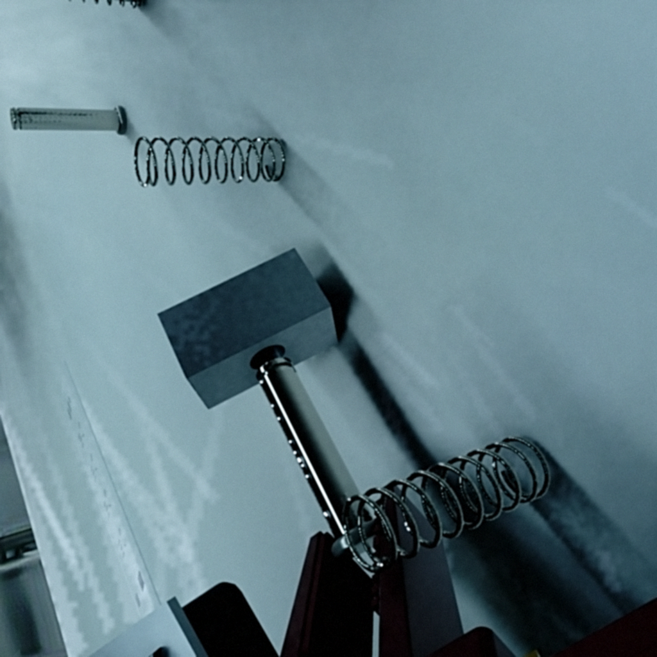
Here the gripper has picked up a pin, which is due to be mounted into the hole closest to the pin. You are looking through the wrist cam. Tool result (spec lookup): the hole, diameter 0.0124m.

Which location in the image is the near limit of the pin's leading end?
[268, 360]

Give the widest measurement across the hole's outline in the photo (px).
39 px

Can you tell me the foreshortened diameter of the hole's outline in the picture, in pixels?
19 px

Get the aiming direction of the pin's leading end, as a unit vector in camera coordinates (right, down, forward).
[-0.44, -0.76, 0.48]

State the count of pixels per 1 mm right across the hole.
3.1

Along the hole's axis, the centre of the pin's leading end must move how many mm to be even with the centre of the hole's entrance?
7.5 mm

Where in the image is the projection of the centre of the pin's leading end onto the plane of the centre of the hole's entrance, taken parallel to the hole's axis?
[263, 350]

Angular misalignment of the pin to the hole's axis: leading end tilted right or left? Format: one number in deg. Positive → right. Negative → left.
1

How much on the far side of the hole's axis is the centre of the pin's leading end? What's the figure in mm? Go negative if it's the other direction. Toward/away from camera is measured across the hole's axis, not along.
-5.5

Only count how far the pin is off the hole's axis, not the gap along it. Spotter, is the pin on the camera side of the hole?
Yes

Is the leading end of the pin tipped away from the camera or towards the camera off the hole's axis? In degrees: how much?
0 degrees
